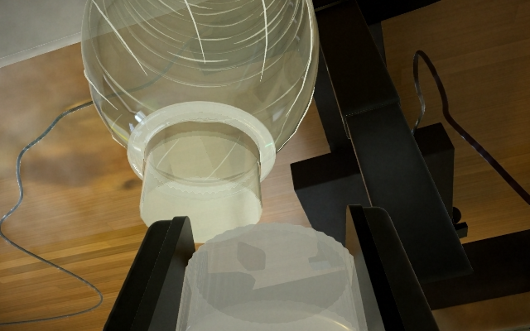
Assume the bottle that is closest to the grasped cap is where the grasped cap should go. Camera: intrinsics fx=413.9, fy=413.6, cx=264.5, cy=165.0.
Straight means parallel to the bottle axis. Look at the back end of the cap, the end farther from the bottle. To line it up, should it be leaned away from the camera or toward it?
Away

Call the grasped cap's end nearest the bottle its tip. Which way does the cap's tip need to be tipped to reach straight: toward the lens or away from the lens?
Toward the lens, by 13°.

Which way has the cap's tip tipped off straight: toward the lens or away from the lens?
Away from the lens, by 13°.

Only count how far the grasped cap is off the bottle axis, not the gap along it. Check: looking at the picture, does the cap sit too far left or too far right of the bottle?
Too far right

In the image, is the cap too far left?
No

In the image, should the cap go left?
Yes

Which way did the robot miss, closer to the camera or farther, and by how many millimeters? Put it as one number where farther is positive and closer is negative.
-3 mm

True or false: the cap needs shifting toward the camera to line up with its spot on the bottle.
False

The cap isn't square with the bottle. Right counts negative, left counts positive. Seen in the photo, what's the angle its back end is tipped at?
5°

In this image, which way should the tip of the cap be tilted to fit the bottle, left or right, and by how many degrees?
Left, 5 degrees
